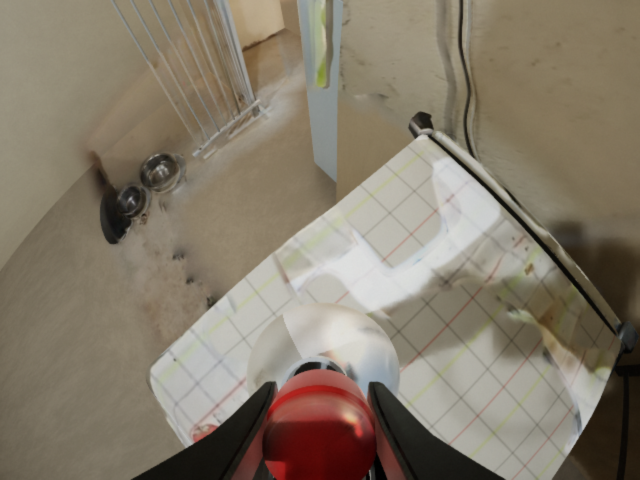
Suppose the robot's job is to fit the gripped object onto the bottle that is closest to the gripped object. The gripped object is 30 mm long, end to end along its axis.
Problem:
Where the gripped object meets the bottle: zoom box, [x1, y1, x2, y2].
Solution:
[230, 290, 420, 480]
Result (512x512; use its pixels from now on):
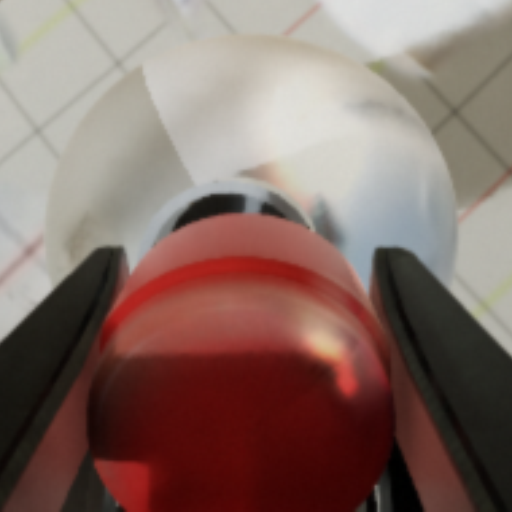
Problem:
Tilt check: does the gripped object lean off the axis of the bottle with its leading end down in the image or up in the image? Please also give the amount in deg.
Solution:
7° up
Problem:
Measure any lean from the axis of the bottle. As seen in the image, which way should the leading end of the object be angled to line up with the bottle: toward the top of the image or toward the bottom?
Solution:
bottom
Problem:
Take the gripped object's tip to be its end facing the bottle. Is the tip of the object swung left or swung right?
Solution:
It's swung left.
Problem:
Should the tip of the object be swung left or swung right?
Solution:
It should be swung right.
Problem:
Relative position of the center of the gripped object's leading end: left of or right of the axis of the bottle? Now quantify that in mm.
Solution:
2 mm right
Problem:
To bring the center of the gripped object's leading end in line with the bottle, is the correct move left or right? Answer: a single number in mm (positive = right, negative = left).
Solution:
-2
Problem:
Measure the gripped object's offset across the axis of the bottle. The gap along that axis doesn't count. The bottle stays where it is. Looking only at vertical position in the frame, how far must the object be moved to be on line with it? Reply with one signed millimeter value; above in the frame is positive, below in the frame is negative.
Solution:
+6 mm
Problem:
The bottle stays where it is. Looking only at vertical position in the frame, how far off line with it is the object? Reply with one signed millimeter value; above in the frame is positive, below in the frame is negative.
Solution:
-6 mm
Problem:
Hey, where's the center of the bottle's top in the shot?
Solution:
(228, 269)
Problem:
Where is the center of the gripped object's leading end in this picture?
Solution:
(244, 328)
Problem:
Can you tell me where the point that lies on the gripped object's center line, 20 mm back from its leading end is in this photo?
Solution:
(242, 395)
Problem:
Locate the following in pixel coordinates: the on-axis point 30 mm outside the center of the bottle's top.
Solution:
(198, 312)
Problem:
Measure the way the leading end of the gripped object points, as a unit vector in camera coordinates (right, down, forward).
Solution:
[0.01, 0.20, 0.98]
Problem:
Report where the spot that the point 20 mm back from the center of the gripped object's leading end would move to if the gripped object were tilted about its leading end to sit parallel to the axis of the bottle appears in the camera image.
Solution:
(229, 370)
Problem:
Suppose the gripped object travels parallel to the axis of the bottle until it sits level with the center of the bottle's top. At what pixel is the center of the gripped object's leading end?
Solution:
(249, 316)
